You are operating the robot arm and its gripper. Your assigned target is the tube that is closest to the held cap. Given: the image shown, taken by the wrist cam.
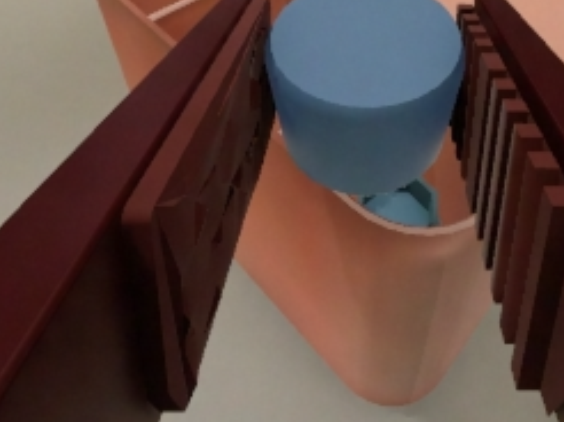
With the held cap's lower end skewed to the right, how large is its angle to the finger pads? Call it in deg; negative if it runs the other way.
0

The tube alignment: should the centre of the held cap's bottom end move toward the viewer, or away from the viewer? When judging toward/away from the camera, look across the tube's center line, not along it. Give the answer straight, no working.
away

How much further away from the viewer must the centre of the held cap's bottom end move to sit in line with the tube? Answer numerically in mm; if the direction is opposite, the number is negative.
14

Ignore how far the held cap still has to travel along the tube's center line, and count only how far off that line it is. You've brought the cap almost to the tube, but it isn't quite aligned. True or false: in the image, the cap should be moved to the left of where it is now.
False

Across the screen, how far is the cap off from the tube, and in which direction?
8 mm to the left

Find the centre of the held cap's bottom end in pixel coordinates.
(363, 128)

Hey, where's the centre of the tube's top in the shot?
(397, 204)

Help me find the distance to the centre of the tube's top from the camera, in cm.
12.8 cm

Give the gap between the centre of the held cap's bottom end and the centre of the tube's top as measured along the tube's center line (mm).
44

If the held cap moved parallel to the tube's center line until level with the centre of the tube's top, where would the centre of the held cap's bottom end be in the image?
(355, 256)
